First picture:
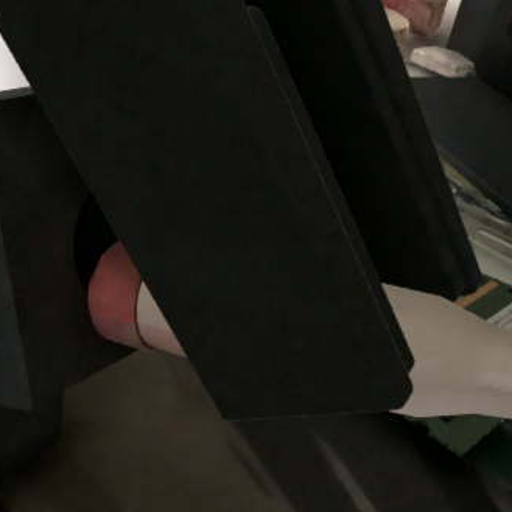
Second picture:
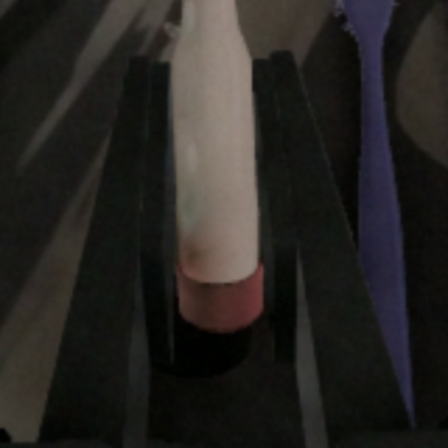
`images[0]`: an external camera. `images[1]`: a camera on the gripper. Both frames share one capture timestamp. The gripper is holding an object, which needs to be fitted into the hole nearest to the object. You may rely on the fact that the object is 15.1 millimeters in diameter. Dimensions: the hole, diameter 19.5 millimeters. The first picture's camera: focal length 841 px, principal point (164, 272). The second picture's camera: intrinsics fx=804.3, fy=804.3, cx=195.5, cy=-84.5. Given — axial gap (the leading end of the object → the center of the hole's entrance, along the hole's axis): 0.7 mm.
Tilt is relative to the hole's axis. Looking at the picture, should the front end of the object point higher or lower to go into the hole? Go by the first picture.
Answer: lower
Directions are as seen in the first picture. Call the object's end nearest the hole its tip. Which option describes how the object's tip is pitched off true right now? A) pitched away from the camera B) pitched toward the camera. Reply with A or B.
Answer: B
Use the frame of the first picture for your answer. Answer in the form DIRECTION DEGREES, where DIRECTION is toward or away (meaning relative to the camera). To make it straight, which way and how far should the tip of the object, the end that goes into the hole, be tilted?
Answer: away 4.6
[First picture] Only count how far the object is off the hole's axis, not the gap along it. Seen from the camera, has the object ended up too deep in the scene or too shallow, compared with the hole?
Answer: Too shallow
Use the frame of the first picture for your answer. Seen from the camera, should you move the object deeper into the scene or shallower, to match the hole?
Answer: Deeper
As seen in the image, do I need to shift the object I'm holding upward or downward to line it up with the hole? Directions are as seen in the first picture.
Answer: upward
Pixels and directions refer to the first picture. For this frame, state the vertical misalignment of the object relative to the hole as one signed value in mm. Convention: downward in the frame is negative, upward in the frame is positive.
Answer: -6.5 mm
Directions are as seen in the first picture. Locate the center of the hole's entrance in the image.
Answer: (120, 243)
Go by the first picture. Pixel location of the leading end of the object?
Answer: (114, 287)
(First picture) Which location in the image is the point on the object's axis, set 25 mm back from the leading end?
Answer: (269, 321)
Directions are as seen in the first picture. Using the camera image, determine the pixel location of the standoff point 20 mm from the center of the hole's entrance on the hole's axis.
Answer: (235, 250)
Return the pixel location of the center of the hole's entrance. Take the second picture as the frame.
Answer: (196, 336)
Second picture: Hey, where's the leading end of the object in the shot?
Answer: (221, 313)
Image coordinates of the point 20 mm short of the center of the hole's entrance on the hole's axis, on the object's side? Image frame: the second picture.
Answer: (193, 229)
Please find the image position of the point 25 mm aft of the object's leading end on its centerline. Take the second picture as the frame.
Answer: (215, 175)
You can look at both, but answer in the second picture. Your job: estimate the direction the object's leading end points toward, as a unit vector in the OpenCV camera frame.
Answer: [0.04, 1.00, 0.05]
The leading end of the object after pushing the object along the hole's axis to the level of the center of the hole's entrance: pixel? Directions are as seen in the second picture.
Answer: (221, 317)
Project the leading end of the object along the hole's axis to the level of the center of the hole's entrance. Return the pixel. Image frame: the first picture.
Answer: (110, 287)
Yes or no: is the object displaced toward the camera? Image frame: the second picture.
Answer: No
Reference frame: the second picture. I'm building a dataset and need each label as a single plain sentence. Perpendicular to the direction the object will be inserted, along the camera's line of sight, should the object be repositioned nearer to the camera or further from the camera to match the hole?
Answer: It should be repositioned nearer to the camera.
